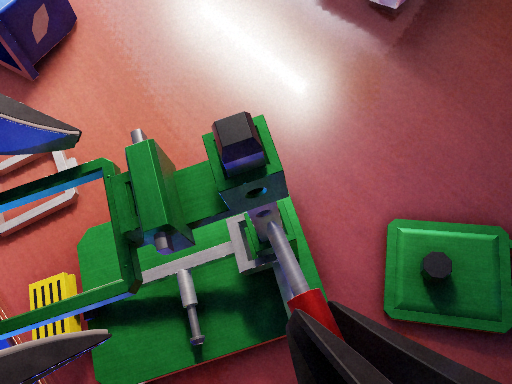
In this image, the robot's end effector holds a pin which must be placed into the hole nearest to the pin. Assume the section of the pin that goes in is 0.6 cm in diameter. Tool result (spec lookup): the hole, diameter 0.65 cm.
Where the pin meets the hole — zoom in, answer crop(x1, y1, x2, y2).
crop(230, 180, 390, 340)
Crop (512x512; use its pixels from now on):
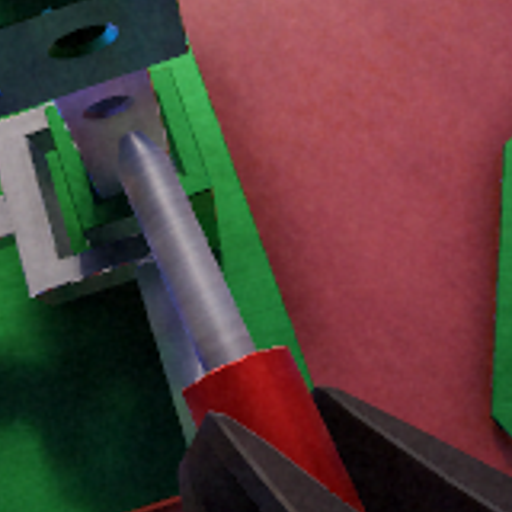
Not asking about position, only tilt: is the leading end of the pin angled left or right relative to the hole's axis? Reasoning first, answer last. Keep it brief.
Leading end at (129, 135)
30 mm back along its center line: (238, 380)
If it were straight, that would be at (216, 392)
The difference has a component of 24.7 px right
At about 9.49 px/mm, that's 24.7 / 9.49 = 2.6 mm
Its rear end leans asin(2.6 / 30) = 5° that way, so its leading end points left
=> Left
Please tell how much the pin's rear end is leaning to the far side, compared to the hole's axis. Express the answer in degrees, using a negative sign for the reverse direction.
-4
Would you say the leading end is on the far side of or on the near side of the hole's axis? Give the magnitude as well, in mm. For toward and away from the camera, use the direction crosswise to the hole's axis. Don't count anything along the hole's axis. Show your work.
Leading end at (129, 135), hole at (82, 40)
Gap along the axis ≈ 12.3 mm
Pushed straight in, it lands at (97, 39)
Its miss has a component of 4.0 px to the far side
Scale that way ≈ 3.08 px/mm
Offset = 4.0 / 3.08 = 1.3 mm
=> 1.3 mm to the far side
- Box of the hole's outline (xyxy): [53, 26, 110, 54]
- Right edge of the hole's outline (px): (110, 31)
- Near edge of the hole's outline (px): (78, 30)
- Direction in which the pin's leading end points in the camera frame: [-0.37, -0.83, 0.43]
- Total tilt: 7 degrees
